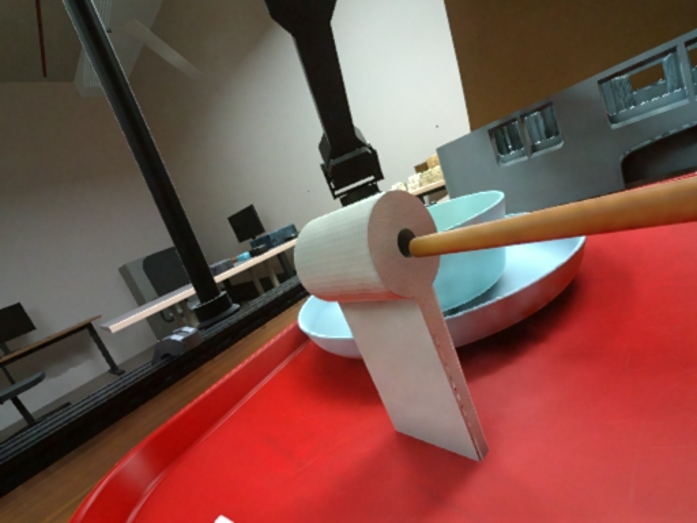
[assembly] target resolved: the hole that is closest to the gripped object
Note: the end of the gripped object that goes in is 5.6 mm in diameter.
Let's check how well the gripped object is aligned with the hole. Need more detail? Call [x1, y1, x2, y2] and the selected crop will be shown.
[360, 190, 500, 330]
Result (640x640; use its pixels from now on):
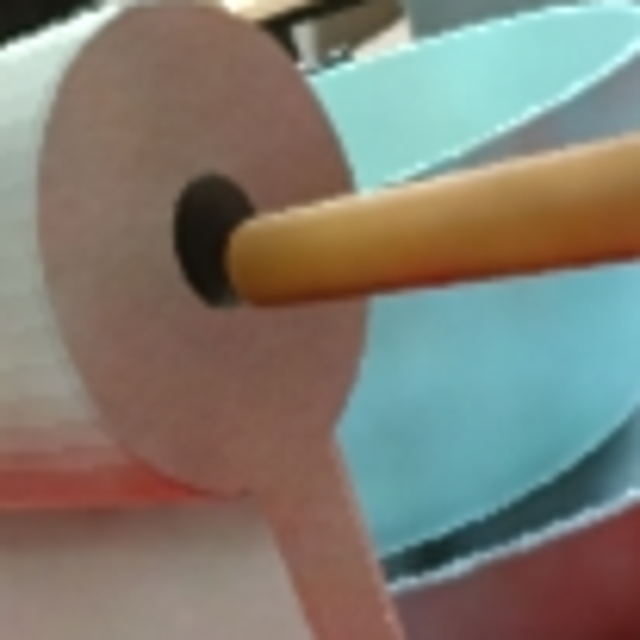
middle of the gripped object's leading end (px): (247, 267)
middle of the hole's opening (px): (220, 241)
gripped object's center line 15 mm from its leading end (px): (491, 224)
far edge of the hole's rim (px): (263, 233)
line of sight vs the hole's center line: 50 degrees
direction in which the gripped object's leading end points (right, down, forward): [-0.63, 0.11, 0.77]
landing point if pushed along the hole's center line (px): (215, 273)
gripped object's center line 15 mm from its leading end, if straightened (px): (490, 220)

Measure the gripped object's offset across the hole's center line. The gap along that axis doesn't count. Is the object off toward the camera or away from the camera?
toward the camera

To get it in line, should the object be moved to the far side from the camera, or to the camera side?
To the far side from the camera, 1 mm.
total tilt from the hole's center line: 1 degree
